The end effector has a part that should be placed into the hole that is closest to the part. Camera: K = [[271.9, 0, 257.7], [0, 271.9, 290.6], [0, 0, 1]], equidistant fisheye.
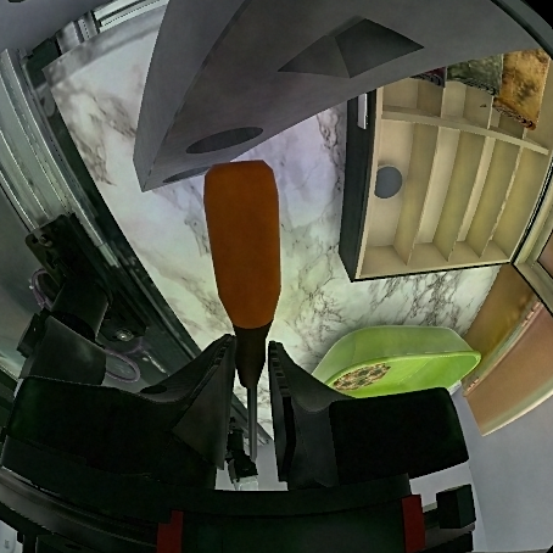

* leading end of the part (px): (238, 160)
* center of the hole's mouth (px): (224, 141)
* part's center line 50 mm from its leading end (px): (245, 285)
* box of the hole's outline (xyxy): [185, 127, 263, 153]
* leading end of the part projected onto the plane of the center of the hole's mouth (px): (231, 134)
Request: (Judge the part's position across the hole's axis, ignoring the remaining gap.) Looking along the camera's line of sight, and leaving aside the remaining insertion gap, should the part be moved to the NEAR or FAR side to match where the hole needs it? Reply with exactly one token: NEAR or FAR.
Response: FAR
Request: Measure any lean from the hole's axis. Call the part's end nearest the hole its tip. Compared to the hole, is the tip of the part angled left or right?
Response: Right.
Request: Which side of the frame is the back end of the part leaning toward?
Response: Left
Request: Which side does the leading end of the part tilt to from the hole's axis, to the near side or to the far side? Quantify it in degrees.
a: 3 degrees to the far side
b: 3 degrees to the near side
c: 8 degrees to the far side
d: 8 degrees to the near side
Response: d
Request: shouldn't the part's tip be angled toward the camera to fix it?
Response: no
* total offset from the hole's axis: 8.8 mm
